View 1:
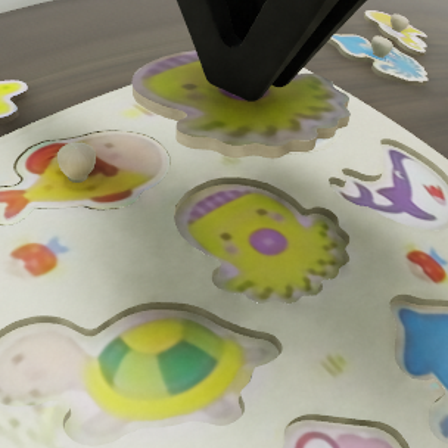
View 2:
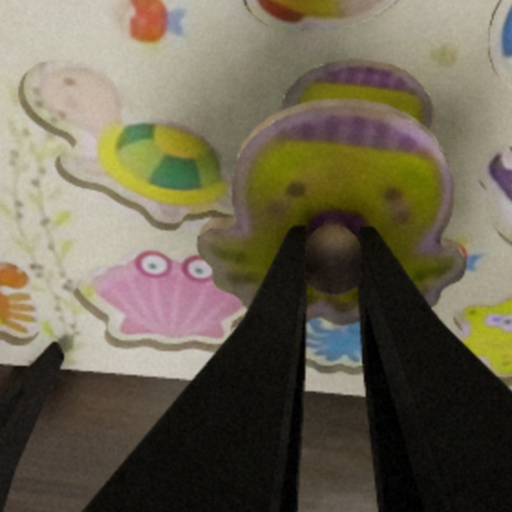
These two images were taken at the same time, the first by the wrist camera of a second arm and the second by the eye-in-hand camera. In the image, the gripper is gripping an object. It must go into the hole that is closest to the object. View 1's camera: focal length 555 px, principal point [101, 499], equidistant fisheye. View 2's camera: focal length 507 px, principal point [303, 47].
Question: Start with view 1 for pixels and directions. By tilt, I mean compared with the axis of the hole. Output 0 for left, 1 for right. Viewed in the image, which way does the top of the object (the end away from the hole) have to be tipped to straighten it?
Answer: 1
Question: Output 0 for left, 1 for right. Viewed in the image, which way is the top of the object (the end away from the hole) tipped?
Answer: 0
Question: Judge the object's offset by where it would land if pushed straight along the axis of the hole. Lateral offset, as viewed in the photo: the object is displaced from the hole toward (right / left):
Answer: Left
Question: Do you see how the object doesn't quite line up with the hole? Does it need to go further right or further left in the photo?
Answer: It needs to go further right.
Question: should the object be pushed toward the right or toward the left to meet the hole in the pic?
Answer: toward the right
